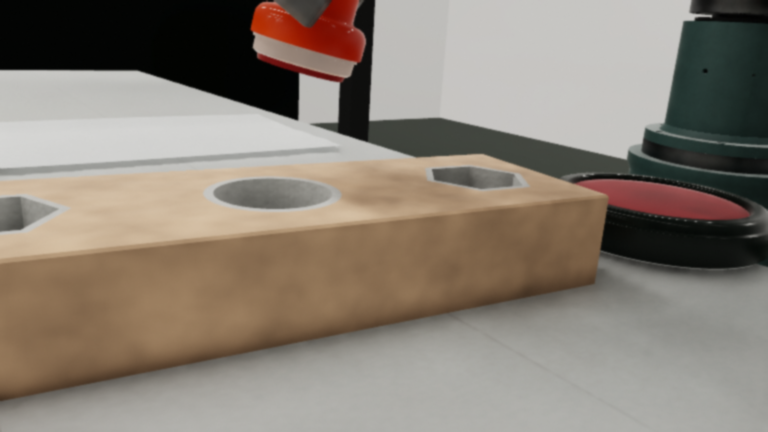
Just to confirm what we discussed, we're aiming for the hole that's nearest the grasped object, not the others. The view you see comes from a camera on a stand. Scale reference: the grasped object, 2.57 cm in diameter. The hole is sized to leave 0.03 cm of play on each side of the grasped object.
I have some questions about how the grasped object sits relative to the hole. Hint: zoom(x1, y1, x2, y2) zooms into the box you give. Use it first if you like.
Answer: zoom(190, 0, 450, 260)
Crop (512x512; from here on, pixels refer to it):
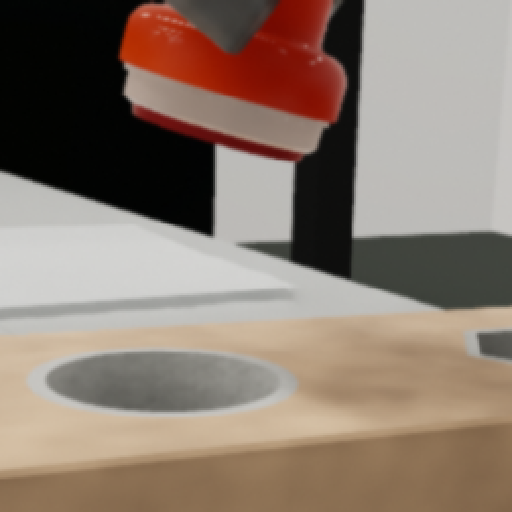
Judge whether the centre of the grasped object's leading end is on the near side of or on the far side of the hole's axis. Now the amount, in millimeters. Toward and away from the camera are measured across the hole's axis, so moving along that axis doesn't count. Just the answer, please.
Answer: 10.5 mm to the far side
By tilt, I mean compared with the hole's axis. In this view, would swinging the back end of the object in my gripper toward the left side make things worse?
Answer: No
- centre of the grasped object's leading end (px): [217, 137]
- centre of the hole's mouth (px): [164, 378]
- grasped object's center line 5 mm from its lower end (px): [228, 95]
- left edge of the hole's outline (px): [46, 376]
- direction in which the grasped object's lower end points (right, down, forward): [-0.28, 0.93, 0.25]
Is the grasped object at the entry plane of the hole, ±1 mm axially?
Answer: no
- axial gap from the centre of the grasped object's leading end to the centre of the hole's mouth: 26.6 mm
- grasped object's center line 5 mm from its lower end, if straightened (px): [218, 93]
